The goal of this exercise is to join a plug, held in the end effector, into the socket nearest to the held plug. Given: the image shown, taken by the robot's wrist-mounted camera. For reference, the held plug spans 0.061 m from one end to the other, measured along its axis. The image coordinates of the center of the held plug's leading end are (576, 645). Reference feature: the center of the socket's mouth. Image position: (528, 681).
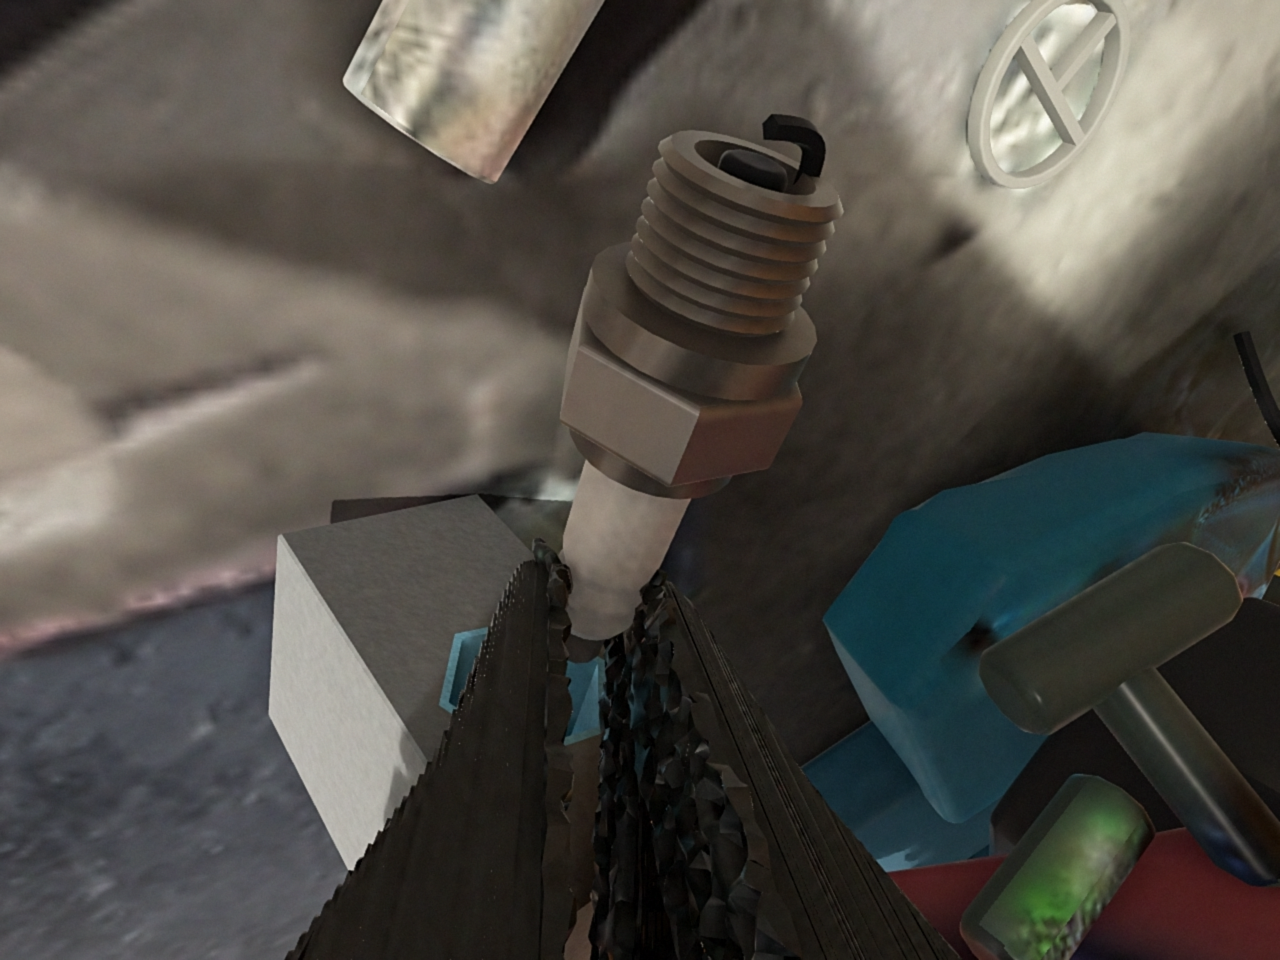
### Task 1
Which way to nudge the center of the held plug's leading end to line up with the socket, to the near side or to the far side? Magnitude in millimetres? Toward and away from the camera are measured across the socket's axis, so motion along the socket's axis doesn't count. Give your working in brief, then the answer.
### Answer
Leading end at (576, 645), socket at (528, 681)
Gap along the axis ≈ 23.8 mm
Pushed straight in, it lands at (533, 770)
Its miss has a component of 83.4 px to the near side
Scale that way ≈ 5.61 px/mm
Offset = 83.4 / 5.61 = 14.9 mm
=> Far side, 14.9 mm

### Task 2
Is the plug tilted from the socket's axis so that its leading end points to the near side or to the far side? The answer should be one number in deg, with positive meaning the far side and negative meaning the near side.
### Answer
9

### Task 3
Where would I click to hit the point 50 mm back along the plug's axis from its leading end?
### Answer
(721, 258)

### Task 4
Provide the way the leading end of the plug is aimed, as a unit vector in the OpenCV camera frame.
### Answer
[-0.28, 0.73, 0.62]

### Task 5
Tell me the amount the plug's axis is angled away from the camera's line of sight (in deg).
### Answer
38 degrees

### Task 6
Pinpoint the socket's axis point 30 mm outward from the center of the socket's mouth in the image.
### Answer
(575, 525)
